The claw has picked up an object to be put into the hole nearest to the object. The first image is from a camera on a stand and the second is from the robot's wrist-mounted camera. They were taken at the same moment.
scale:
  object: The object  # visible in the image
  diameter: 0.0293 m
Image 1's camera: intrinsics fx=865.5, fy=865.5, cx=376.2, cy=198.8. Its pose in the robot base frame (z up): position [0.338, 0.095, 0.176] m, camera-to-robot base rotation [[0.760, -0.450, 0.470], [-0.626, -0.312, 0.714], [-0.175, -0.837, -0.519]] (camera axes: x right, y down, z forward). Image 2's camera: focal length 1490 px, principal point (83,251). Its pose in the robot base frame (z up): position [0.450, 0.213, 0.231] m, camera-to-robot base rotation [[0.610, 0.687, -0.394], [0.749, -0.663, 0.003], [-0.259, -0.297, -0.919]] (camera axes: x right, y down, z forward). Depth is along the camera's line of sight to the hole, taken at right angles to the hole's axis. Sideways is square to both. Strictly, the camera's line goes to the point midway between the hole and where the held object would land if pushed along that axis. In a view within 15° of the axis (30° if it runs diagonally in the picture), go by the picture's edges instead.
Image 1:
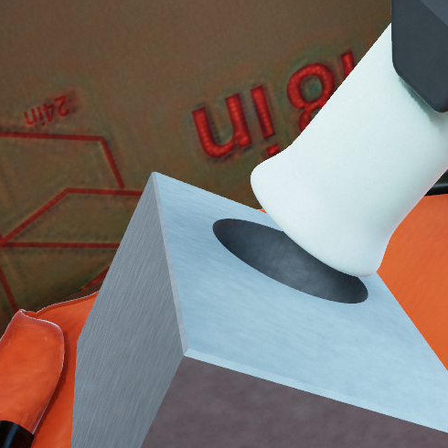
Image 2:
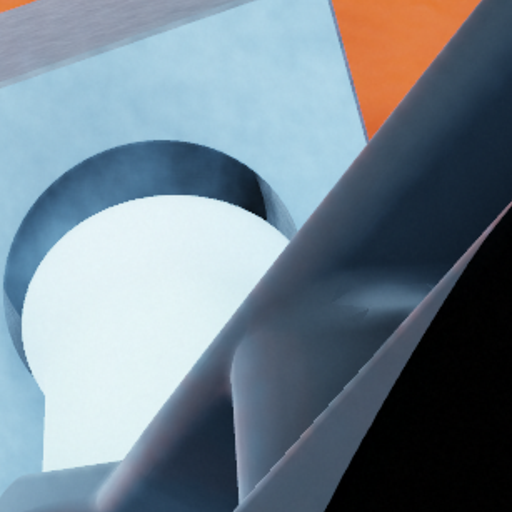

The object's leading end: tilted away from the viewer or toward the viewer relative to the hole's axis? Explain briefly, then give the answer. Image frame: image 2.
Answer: Leading end at (170,320)
10 mm back along its center line: (175,380)
If it were straight, that would be at (188,358)
The difference has a component of 16.4 px away from the viewer
At about 9.84 px/mm, that's 16.4 / 9.84 = 1.7 mm
Its back end leans asin(1.7 / 10) = 10° that way, so its leading end points toward the viewer
Answer: Toward
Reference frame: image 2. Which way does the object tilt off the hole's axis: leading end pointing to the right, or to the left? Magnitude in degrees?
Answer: Right, 11°
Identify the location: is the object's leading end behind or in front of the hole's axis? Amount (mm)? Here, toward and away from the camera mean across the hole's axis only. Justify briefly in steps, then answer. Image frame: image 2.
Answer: Image 2: leading end at (170,320), hole at (155,289)
Image 1: leading end at (312,223), hole at (291,259)
Let g be the gap along the axis, d the offset away from image 2's camera, and s the offset to the right in image 2
s ≈ 0.0 mm
In image 2 it looks 3.4 mm out along the axis: 0.36 g + 0.93 d = 3.4
In image 1 it looks 7.6 mm out along the axis: 0.96 g + 0.12 d + 0.25 s = 7.6
Solving: g = 7.8 mm, d = 0.6 mm
Answer: Behind, 0.6 mm
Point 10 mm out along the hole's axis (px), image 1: (314,212)
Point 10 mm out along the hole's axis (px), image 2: (171,322)
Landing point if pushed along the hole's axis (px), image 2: (158,294)
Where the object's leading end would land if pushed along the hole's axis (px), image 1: (294,260)
